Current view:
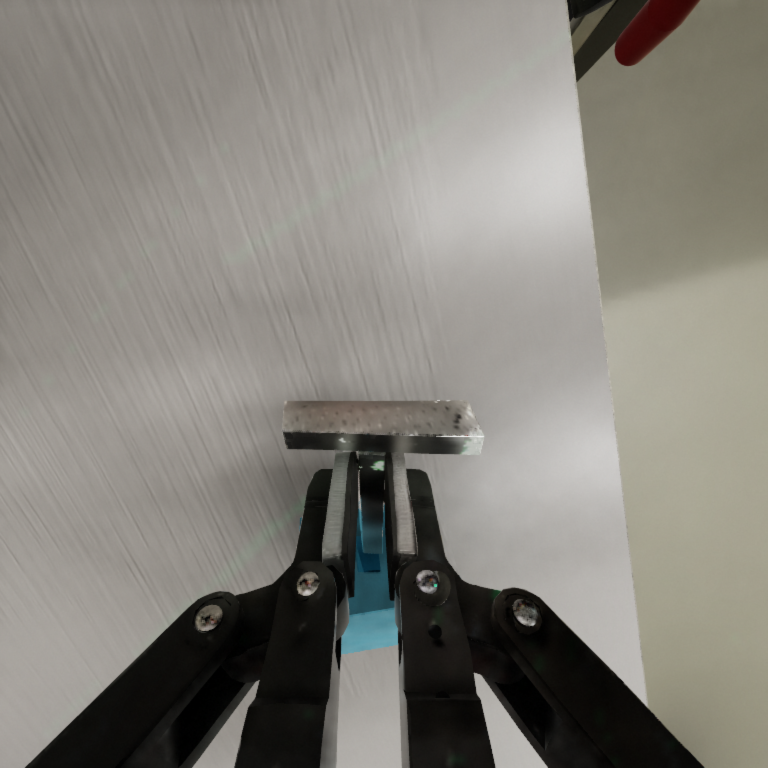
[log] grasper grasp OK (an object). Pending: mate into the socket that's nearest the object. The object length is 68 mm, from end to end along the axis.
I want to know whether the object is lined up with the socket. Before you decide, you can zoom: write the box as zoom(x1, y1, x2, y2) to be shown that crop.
zoom(280, 430, 460, 610)
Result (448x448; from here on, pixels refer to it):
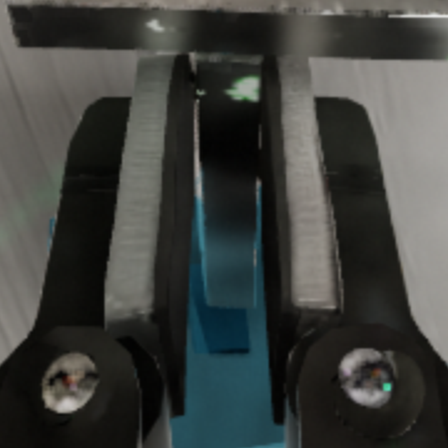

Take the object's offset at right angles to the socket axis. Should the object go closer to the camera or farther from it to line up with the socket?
Closer

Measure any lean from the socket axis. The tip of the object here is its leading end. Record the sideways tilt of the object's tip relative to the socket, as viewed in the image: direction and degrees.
Left, 6°

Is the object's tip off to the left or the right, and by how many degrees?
The left, 6°
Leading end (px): [226, 269]
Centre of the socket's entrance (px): [216, 307]
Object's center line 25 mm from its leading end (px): [224, 179]
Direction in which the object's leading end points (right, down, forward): [-0.01, 0.78, 0.62]
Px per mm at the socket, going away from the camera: 6.0

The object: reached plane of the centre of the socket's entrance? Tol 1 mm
No
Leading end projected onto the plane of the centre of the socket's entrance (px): [231, 289]
